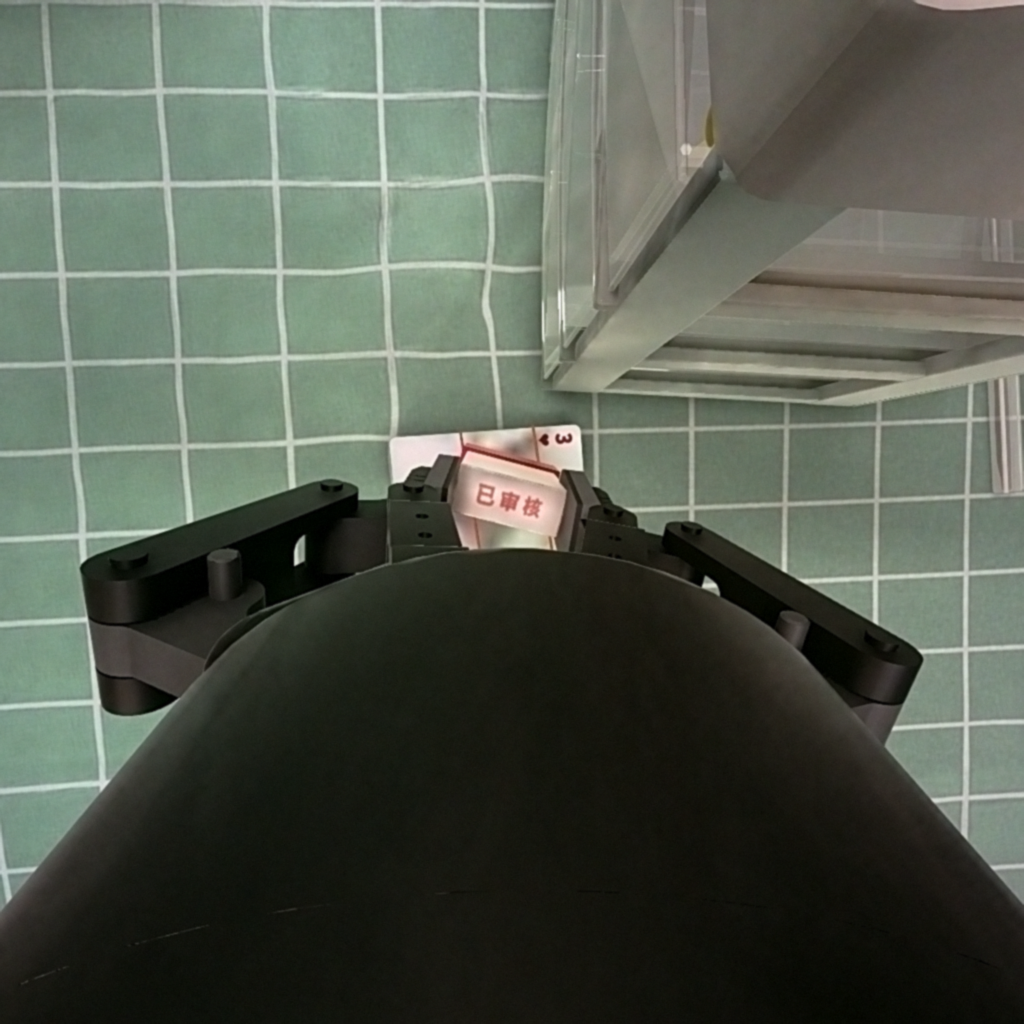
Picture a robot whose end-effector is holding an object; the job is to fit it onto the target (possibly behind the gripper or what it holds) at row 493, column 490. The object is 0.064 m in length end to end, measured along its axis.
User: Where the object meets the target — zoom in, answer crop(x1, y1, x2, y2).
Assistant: crop(350, 240, 740, 630)
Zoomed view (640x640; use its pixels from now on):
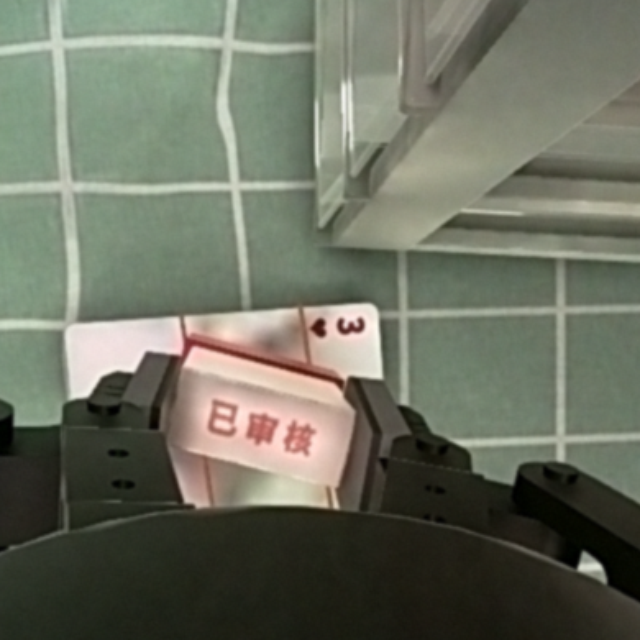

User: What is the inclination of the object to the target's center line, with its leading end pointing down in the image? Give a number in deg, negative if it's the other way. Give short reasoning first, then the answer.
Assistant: Leading end at (254, 385)
50 mm back along its center line: (259, 416)
If it were straight, that would be at (265, 384)
The difference has a component of 32.5 px down in the image
At about 5.13 px/mm, that's 32.5 / 5.13 = 6.3 mm
Its tail end leans asin(6.3 / 50) = 7° that way, so its leading end points up in the image
So: -7

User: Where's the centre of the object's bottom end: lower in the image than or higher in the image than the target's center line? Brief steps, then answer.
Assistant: Leading end at (254, 385), target at (230, 416)
Gap along the axis ≈ 17.3 mm
Pushed straight on, it lands at (252, 385)
Its miss has a component of 30.9 px up in the image
Scale that way ≈ 3.71 px/mm
Offset = 30.9 / 3.71 = 8.3 mm
So: Higher

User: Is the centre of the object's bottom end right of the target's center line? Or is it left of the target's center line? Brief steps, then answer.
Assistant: Leading end at (254, 385), target at (230, 416)
Gap along the axis ≈ 17.3 mm
Pushed straight on, it lands at (252, 385)
Its miss has a component of 21.3 px right
Scale that way ≈ 3.7 px/mm
Offset = 21.3 / 3.7 = 5.8 mm
So: Right

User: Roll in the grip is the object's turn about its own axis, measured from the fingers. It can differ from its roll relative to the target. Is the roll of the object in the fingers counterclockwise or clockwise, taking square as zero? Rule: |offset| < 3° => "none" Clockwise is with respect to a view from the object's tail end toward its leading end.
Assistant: Clockwise

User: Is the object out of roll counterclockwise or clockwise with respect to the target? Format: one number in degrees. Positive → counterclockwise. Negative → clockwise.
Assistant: -19

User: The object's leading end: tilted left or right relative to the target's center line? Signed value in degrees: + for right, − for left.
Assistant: 1

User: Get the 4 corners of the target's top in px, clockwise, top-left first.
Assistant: (62, 321), (378, 297), (393, 508), (83, 536)

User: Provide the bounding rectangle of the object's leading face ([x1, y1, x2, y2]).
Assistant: [173, 332, 336, 437]

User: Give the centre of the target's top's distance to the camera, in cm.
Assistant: 24.2 cm

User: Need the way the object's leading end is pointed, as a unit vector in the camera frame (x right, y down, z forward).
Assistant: [-0.03, -0.19, 0.98]
